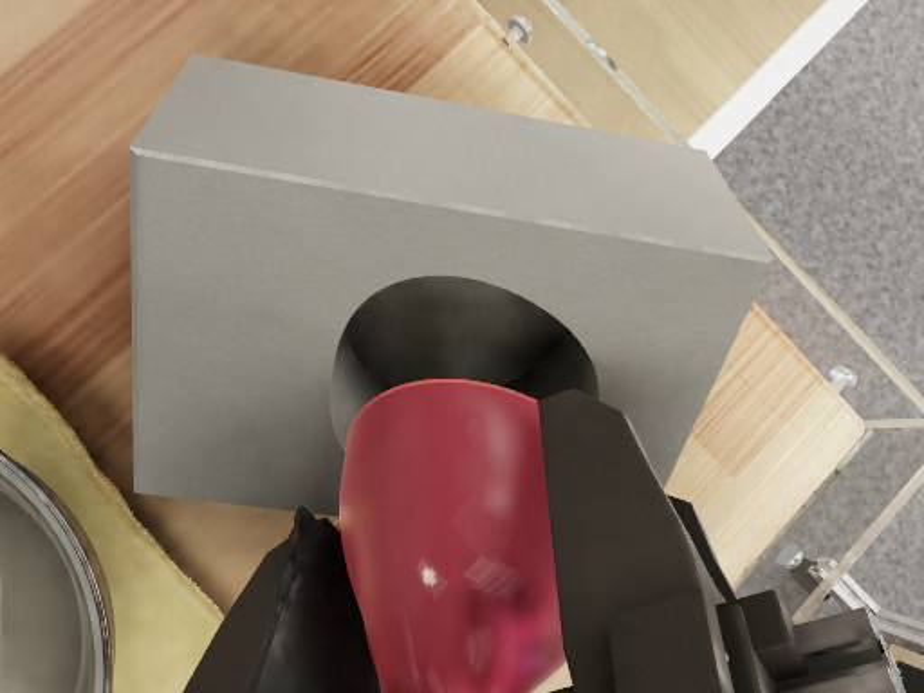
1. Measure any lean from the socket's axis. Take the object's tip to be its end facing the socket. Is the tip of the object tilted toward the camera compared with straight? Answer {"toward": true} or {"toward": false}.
{"toward": true}
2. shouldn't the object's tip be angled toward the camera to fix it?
no
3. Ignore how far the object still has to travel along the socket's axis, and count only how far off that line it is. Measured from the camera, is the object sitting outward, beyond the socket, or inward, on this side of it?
Outward
